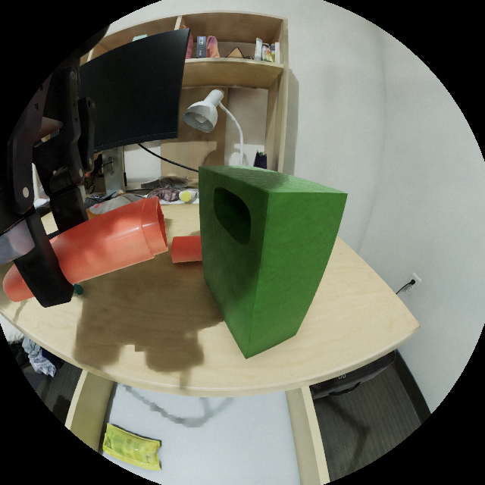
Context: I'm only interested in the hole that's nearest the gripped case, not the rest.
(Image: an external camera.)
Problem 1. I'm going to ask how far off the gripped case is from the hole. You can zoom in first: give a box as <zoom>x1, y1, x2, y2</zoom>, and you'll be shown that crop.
<zoom>10, 40, 310, 340</zoom>
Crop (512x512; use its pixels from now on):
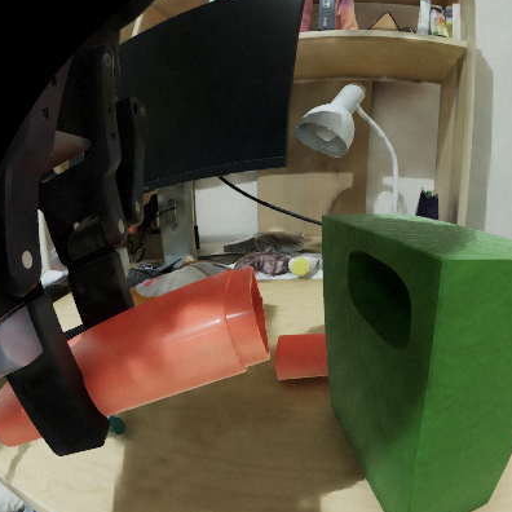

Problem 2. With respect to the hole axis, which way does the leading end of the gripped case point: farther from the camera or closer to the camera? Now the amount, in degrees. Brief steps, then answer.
If it were straight, the gripped case would be seen about 90° from end-on
It's seen about 95° from end-on
Its rear end leans 95 - 90 = 5° farther from the camera, so its leading end points closer to the camera
Answer: closer, 5°

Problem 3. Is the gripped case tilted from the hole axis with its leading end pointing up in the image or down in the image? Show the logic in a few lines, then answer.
Leading end at [259, 305]
50 mm back along its center line: [111, 360]
If it were straight, that would be at [100, 338]
The difference has a component of 24.5 px down in the image
At about 3.53 px/mm, that's 24.5 / 3.53 = 6.9 mm
Its rear end leans asin(6.9 / 50) = 8° that way, so its leading end points up in the image
Answer: up

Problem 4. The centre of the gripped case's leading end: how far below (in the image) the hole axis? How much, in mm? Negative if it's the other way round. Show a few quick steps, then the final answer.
Leading end at [259, 305], hole at [372, 293]
Gap along the axis ≈ 30.3 mm
Pushed straight in, it lands at [363, 291]
Its miss has a component of 3.0 px up in the image
Scale that way ≈ 3.51 px/mm
Offset = 3.0 / 3.51 = 0.9 mm
Answer: -0.9

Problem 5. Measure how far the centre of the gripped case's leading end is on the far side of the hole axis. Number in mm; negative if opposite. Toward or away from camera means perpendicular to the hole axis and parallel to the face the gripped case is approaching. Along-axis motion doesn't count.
7.1

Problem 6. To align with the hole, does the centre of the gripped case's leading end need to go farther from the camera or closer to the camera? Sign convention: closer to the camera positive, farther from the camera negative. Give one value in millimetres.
7.1

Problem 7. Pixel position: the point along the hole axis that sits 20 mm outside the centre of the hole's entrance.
[299, 302]

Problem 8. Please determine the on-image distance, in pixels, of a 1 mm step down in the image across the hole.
3.6

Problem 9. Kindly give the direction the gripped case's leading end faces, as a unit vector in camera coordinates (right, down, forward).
[0.90, -0.30, 0.32]

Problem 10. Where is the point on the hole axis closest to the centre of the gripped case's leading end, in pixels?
[259, 309]

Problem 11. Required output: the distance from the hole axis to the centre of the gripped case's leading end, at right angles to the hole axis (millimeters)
7.2 mm
